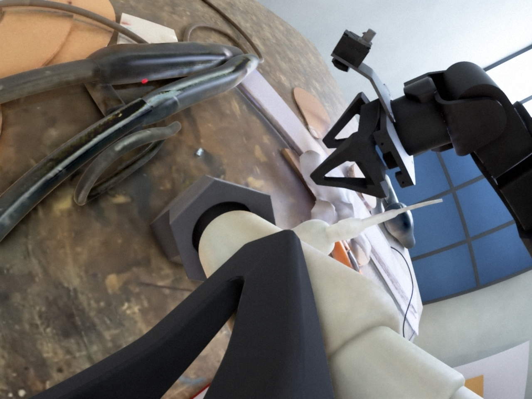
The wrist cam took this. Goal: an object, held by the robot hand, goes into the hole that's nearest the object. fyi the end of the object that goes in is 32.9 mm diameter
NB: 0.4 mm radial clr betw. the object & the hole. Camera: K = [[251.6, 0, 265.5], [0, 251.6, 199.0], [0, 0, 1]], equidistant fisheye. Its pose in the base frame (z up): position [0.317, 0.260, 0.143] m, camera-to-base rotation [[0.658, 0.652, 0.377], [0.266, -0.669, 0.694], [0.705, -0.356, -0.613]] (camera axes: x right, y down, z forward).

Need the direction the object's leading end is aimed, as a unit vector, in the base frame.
[0.00, 0.63, -0.78]
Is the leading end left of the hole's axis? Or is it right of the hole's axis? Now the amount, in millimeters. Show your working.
Leading end at [236, 247], hole at [229, 238]
Gap along the axis ≈ 7.2 mm
Pushed straight in, it lands at [231, 241]
Its miss has a component of 2.6 px right
Scale that way ≈ 2.14 px/mm
Offset = 2.6 / 2.14 = 1.2 mm
So: Right, 1.2 mm
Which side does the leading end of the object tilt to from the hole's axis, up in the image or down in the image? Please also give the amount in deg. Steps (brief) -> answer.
Leading end at [236, 247]
50 mm back along its center line: [289, 306]
If it were straight, that would be at [287, 309]
The difference has a component of 2.2 px up in the image
At about 3.11 px/mm, that's 2.2 / 3.11 = 0.7 mm
Its rear end leans asin(0.7 / 50) = 1° that way, so its leading end points down in the image
So: Down, 1°
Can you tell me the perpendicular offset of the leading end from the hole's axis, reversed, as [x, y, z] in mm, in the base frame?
[-2.2, 0.4, 0.3]
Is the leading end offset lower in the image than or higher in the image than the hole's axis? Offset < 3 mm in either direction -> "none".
none
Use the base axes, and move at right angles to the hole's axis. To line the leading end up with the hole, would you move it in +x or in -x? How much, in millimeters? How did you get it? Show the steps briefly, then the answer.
Move right ≈ -1.2 mm, along [0.71, 0.54, 0.45]
Move down in the image ≈ -1.9 mm, along [0.71, -0.54, -0.45]
x: -1.2 × 0.71 + -1.9 × 0.71 = -2.2 mm
So: -x, 2.2 mm
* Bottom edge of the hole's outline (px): [230, 271]
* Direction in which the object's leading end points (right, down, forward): [-0.38, -0.14, 0.91]
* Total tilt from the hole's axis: 1°
